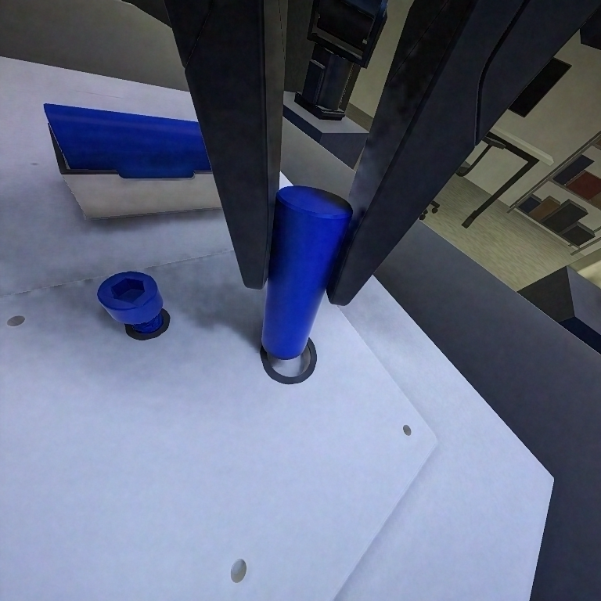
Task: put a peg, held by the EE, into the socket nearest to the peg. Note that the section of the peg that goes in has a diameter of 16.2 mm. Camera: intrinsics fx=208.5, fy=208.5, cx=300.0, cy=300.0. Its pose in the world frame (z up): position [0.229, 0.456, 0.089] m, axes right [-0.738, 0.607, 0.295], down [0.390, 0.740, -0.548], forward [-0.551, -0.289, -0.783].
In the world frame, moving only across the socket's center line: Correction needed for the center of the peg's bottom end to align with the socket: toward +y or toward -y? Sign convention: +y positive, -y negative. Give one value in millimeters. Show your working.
Move to the right ≈ 3.3 mm, along [-0.77, 0.64, 0.00]
Move toward the bottom of the picture ≈ 3.0 mm, along [0.64, 0.77, 0.00]
y: 3.3 × 0.64 + 3.0 × 0.77 = 4.4 mm
=> 4.4
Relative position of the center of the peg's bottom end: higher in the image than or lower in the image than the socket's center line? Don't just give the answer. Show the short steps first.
Lower end at (283, 340), socket at (289, 353)
Gap along the axis ≈ 3.8 mm
Pushed straight in, it lands at (281, 344)
Its miss has a component of 7.5 px toward the top of the picture
Scale that way ≈ 2.52 px/mm
Offset = 7.5 / 2.52 = 3.0 mm
=> Higher
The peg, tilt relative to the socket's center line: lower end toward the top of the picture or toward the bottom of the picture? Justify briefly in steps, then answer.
Lower end at (283, 340)
30 mm back along its center line: (298, 276)
If it were straight, that would be at (311, 293)
The difference has a component of 17.4 px toward the top of the picture
At about 2.98 px/mm, that's 17.4 / 2.98 = 5.8 mm
Its back end leans asin(5.8 / 30) = 11° that way, so its lower end points toward the bottom of the picture
=> Down
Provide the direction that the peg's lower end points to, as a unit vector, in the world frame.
[0.04, 0.22, -0.98]
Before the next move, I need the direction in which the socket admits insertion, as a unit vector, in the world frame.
[0.00, 0.00, -1.00]
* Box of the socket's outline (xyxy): [267, 332, 311, 376]
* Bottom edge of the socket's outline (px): (289, 376)
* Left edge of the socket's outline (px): (266, 350)
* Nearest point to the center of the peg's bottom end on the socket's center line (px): (292, 349)
